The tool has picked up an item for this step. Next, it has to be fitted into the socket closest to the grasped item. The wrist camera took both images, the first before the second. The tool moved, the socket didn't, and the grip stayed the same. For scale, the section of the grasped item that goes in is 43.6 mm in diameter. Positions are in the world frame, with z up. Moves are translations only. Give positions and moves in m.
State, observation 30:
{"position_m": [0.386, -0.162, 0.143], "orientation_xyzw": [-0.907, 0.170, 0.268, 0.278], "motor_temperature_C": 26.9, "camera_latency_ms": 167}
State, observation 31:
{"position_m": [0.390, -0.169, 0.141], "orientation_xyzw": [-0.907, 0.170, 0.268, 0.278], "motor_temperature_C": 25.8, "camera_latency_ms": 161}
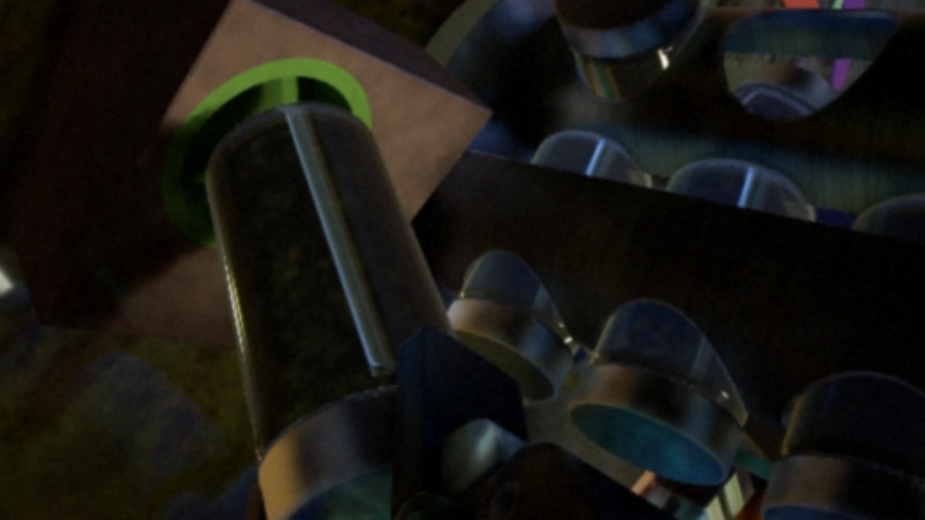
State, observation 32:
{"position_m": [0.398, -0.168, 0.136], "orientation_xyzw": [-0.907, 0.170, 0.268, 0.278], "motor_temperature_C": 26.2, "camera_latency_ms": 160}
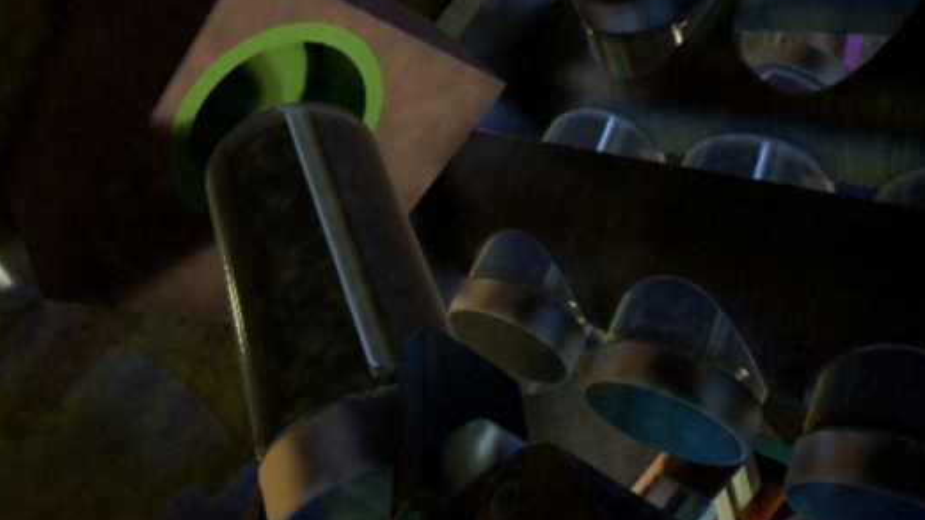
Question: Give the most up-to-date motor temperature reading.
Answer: 26.2 C

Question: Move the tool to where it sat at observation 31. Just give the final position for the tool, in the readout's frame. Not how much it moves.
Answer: [0.390, -0.169, 0.141]
